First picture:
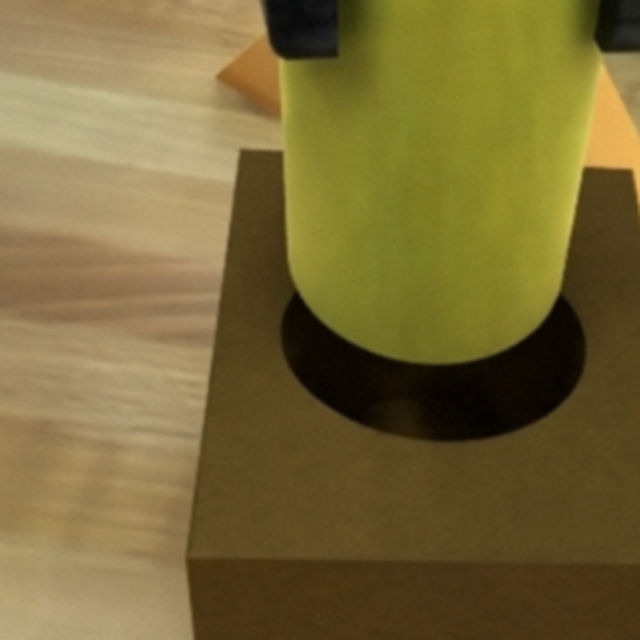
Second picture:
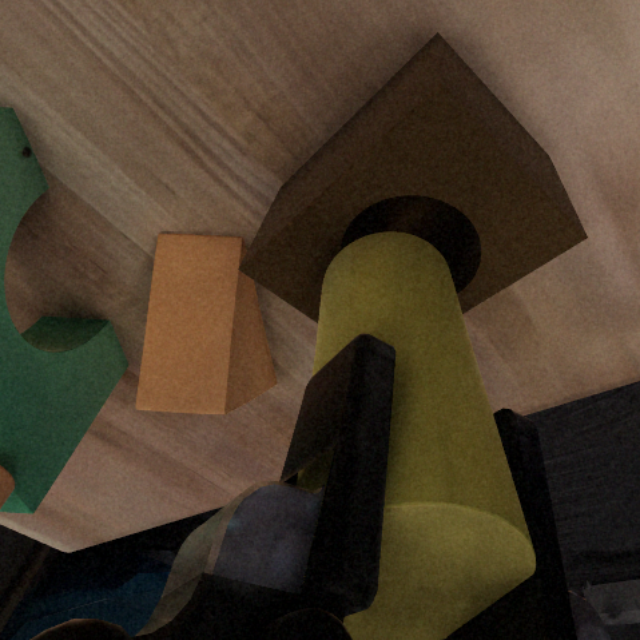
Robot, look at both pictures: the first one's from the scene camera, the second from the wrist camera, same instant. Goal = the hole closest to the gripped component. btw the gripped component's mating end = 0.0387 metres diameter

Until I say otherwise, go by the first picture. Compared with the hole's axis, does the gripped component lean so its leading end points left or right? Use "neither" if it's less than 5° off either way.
neither
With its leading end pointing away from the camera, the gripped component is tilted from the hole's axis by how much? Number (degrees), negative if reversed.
11
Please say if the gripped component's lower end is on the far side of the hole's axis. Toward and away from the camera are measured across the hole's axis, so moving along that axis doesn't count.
Yes
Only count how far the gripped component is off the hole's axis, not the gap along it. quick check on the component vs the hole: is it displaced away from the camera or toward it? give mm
away from the camera, 10.5 mm
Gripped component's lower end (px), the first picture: [428, 256]
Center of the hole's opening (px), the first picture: [435, 335]
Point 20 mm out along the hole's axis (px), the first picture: [443, 212]
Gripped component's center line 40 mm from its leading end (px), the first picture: [448, 20]
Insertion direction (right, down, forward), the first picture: [-0.11, 0.70, 0.70]
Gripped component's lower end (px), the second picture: [387, 288]
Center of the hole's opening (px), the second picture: [410, 255]
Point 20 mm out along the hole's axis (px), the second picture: [408, 304]
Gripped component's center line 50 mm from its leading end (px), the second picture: [398, 434]
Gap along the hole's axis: 5.3 mm
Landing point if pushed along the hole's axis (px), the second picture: [388, 275]
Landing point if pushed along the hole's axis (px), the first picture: [426, 287]
